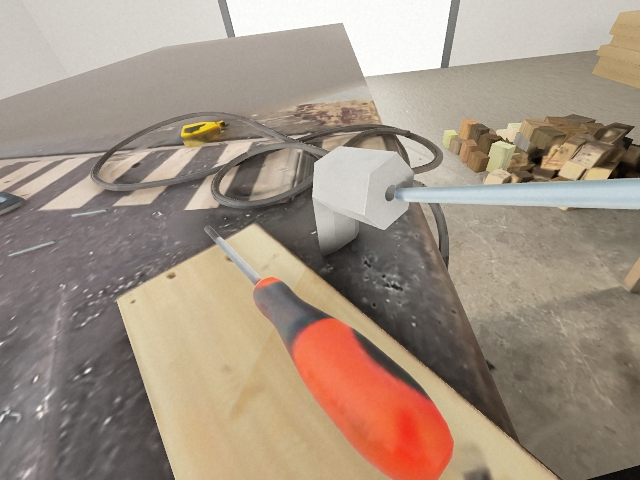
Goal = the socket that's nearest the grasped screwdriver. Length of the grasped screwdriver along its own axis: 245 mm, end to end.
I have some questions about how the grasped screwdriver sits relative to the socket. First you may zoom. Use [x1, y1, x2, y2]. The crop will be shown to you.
[360, 140, 460, 240]
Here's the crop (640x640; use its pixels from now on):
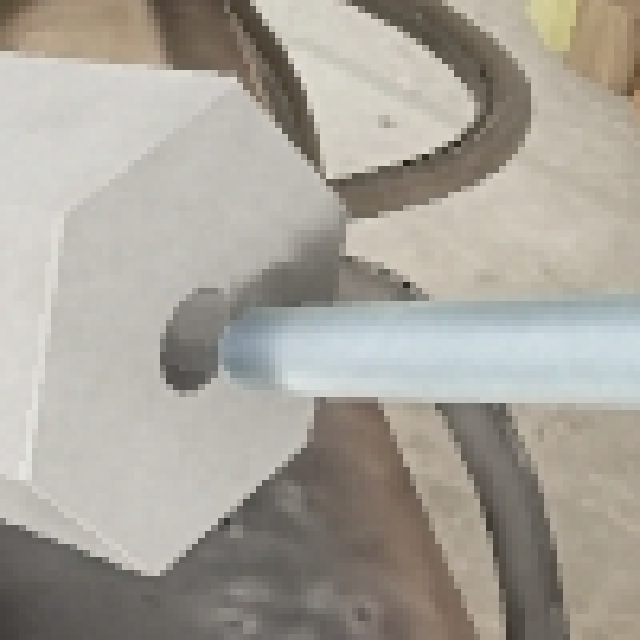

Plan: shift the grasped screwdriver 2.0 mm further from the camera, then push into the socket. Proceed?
Not yet. That move goes the wrong way. Swing the grasped screwdriver's rear end 10.1° toward the bottom of the picture and 13.5° further from the camera, pivoting on its leading end. Shift the grasped screwdriver 2.0 mm nearer to the camera. Then guide it straight in.
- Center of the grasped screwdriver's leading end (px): (245, 352)
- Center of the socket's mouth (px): (197, 340)
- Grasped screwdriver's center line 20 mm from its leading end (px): (441, 347)
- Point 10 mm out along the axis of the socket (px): (299, 365)
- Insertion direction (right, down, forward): [-0.59, -0.32, 0.74]
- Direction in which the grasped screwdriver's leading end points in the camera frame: [-0.42, -0.13, 0.90]
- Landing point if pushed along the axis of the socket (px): (212, 344)
